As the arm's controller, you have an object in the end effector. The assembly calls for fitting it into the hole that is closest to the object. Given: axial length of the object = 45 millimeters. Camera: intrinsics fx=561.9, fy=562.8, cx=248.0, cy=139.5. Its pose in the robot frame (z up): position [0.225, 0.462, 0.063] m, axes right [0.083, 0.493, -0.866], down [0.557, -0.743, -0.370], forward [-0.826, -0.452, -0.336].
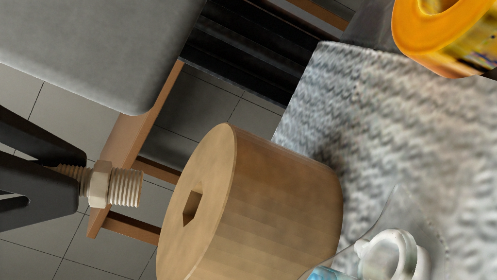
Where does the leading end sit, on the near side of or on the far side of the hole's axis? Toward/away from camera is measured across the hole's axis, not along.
far side
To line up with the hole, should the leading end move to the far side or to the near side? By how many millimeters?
near side, 6.1 mm
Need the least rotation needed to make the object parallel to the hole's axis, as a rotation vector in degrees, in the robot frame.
[-18, 1, 0]
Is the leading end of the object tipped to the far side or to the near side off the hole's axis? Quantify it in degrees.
near side, 12°
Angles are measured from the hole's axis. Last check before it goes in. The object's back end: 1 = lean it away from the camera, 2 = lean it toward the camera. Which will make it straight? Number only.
2
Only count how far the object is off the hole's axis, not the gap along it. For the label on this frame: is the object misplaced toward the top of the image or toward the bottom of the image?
Bottom
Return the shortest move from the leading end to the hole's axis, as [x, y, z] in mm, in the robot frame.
[4.0, 4.8, 0.0]
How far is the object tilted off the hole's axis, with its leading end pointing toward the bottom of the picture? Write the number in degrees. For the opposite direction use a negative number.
-13
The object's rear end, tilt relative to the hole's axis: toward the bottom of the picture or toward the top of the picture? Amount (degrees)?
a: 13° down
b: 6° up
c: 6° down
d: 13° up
a
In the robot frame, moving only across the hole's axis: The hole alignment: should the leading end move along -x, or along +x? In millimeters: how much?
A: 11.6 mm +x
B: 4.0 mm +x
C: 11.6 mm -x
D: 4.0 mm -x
B
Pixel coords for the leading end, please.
(141,189)
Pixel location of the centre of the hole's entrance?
(192,203)
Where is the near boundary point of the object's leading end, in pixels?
(140,190)
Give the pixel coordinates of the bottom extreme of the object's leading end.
(138,208)
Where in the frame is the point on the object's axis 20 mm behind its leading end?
(83,181)
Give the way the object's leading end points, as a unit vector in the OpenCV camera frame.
[0.98, 0.14, 0.16]
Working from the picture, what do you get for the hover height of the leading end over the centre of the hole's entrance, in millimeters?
17.8 mm
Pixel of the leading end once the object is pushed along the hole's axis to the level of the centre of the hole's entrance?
(186,205)
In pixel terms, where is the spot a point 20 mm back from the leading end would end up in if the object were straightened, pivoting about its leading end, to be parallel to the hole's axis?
(86,169)
